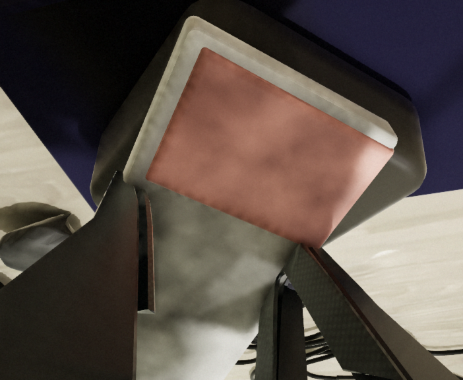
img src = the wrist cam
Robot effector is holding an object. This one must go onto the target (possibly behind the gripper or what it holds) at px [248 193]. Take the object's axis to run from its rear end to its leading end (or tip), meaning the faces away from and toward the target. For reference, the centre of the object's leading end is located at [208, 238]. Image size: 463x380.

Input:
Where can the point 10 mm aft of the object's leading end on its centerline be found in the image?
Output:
[210, 264]
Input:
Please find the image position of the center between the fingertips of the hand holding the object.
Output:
[207, 230]
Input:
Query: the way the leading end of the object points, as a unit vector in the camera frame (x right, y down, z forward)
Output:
[-0.10, -0.54, 0.84]
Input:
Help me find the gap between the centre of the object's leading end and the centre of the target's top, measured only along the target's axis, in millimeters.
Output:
33.2 mm
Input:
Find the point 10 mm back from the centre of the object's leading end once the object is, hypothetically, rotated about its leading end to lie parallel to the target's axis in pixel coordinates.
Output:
[203, 275]
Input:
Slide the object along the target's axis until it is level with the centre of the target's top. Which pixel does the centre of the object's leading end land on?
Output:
[221, 134]
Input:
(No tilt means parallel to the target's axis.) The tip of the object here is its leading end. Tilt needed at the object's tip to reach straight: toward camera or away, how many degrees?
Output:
Toward, 23°
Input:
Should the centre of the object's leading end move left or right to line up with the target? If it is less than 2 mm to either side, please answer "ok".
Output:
Right
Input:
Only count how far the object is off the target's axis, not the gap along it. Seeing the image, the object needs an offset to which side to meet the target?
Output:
The right
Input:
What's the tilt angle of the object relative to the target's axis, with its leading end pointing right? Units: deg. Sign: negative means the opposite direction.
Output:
-7
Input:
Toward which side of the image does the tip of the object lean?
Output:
Left
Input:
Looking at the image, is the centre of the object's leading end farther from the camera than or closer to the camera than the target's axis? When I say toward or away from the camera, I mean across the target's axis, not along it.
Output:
Closer
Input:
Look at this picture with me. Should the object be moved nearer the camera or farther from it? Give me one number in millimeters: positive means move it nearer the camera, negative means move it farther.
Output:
-27.6 mm
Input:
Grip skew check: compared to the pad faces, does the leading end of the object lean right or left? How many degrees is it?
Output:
0 degrees
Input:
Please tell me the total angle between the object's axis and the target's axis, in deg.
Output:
24 degrees
